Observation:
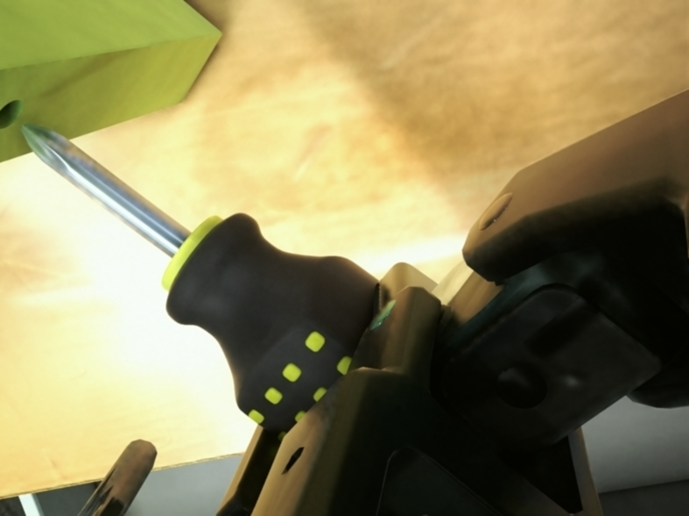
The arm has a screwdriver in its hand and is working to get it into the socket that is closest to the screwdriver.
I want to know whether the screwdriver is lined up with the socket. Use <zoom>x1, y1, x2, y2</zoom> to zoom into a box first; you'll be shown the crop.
<zoom>0, 60, 160, 220</zoom>
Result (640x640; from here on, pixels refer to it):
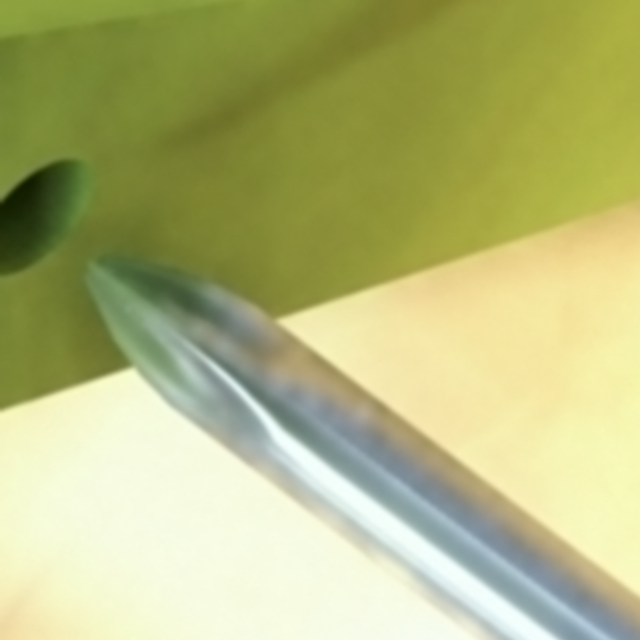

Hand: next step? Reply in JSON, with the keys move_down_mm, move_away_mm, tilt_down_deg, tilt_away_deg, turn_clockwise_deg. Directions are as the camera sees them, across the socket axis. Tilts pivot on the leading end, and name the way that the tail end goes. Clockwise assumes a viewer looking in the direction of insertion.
{"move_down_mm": 0.0, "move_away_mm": -0.3, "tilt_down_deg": 2, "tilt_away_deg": 3, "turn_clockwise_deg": 0}

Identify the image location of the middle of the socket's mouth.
(36, 218)

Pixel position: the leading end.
(95, 266)

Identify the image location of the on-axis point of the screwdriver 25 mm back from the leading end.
(519, 587)

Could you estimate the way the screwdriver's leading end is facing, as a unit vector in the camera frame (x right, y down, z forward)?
[-0.80, -0.60, 0.01]

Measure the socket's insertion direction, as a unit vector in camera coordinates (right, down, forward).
[-0.77, -0.64, -0.04]

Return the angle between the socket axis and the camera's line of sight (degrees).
64°

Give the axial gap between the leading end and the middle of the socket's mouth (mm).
3 mm

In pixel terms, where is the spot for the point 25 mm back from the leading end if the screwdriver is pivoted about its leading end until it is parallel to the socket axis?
(513, 608)

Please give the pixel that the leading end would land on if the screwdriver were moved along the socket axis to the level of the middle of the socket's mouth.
(38, 220)
